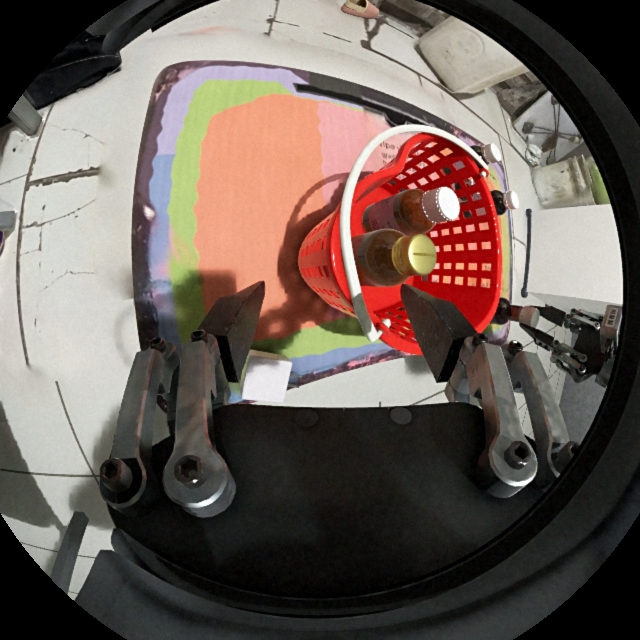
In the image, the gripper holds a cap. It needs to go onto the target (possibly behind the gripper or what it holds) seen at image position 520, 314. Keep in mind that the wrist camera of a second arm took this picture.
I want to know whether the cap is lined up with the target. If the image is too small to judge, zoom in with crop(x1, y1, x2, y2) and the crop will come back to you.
crop(480, 260, 580, 360)
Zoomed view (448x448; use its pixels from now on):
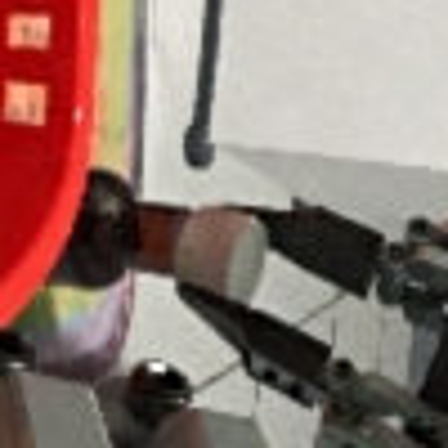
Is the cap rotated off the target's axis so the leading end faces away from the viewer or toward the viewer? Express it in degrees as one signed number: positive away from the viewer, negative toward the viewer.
+4
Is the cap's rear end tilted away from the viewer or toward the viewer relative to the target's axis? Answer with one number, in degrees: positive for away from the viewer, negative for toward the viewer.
-4
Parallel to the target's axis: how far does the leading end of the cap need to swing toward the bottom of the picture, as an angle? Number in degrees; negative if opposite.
+8
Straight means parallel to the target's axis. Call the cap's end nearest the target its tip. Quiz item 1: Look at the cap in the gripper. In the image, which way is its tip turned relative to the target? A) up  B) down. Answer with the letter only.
A
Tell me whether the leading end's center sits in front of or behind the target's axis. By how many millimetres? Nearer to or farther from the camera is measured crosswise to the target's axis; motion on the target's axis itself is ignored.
Hard to tell from this view: probably between 10.0 mm in front and 7.0 mm behind. A closer look or another angle would help.
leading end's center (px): [196, 250]
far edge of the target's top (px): [195, 244]
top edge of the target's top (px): [187, 205]
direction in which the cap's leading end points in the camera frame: [-0.30, -0.28, 0.91]
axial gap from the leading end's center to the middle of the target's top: 5.9 mm
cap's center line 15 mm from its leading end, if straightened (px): [235, 256]
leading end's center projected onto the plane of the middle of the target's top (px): [181, 247]
